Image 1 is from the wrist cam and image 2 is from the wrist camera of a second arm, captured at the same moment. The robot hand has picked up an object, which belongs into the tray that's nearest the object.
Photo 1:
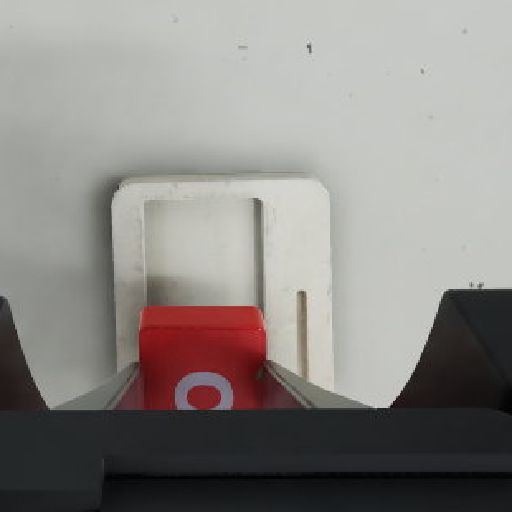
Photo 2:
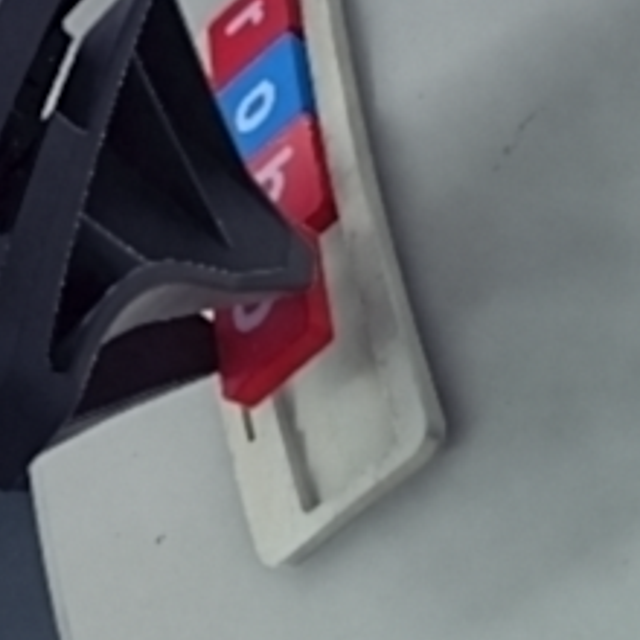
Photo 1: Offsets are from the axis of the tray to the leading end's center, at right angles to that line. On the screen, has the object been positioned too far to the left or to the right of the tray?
It has been positioned too far to the left.
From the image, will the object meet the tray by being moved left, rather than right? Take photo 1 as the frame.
No
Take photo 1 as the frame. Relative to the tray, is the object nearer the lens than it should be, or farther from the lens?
Farther
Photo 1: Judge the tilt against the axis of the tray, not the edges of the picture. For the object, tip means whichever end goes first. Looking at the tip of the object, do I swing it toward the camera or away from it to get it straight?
Away
